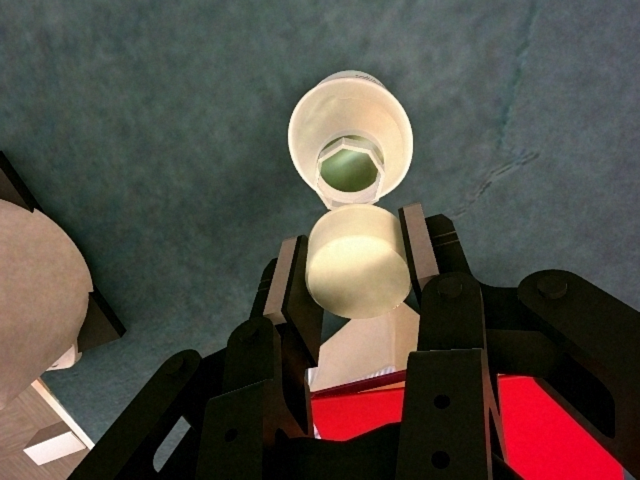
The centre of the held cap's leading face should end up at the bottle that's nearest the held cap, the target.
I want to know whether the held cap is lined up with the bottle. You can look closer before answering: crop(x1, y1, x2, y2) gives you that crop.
crop(290, 90, 530, 330)
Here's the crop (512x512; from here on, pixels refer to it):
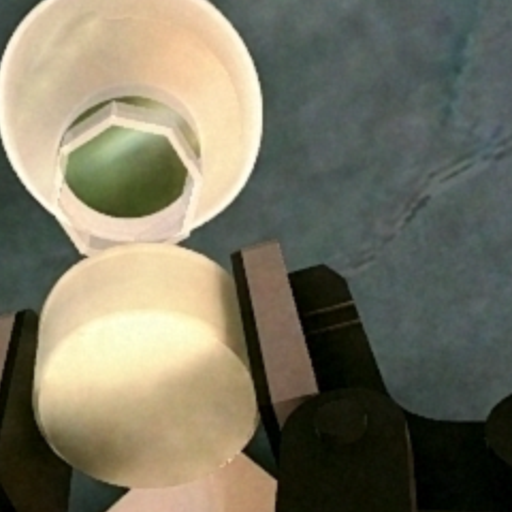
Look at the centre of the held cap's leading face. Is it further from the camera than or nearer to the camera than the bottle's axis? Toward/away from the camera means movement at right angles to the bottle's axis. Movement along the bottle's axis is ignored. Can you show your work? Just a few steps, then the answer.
Leading end at (145, 336), bottle at (125, 193)
Gap along the axis ≈ 26.6 mm
Pushed straight on, it lands at (143, 273)
Its miss has a component of 80.1 px further from the camera
Scale that way ≈ 5.59 px/mm
Offset = 80.1 / 5.59 = 14.3 mm
Answer: Further
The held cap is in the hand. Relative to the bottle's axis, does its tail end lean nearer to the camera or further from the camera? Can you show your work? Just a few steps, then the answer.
Leading end at (145, 336)
10 mm back along its center line: (146, 377)
If it were straight, that would be at (146, 366)
The difference has a component of 11.7 px further from the camera
At about 6.49 px/mm, that's 11.7 / 6.49 = 1.8 mm
Its tail end leans asin(1.8 / 10) = 10° that way, so its leading end points nearer to the camera
Answer: Further
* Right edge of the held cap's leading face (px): (253, 336)
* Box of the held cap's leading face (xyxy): [39, 242, 254, 419]
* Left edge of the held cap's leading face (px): (38, 336)
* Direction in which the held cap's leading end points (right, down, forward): [0.06, -0.55, 0.83]
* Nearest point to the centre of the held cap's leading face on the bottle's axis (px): (123, 244)
